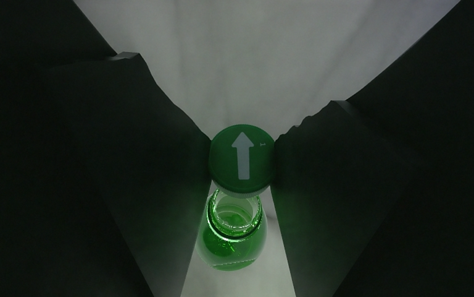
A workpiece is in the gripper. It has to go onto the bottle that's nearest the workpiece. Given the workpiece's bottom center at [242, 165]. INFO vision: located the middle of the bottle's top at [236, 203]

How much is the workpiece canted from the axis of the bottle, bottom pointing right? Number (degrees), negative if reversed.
2
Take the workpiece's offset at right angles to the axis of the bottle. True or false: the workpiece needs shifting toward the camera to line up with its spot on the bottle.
True
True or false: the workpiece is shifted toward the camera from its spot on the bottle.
False
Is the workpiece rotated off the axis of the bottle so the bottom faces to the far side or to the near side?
far side
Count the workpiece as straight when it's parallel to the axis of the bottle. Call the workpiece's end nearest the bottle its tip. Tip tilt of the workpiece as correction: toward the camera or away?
As correction, the tip should be tilted 10° toward the camera.
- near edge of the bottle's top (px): [230, 228]
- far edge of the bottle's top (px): [242, 180]
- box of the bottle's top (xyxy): [212, 180, 261, 229]
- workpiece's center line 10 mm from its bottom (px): [243, 157]
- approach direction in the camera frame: [-0.08, 0.52, 0.85]
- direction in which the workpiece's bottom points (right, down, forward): [0.00, 0.39, 0.92]
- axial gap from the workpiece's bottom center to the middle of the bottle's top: 19 mm
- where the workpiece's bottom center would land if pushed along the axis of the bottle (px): [238, 181]
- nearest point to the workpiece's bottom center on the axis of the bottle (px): [240, 190]
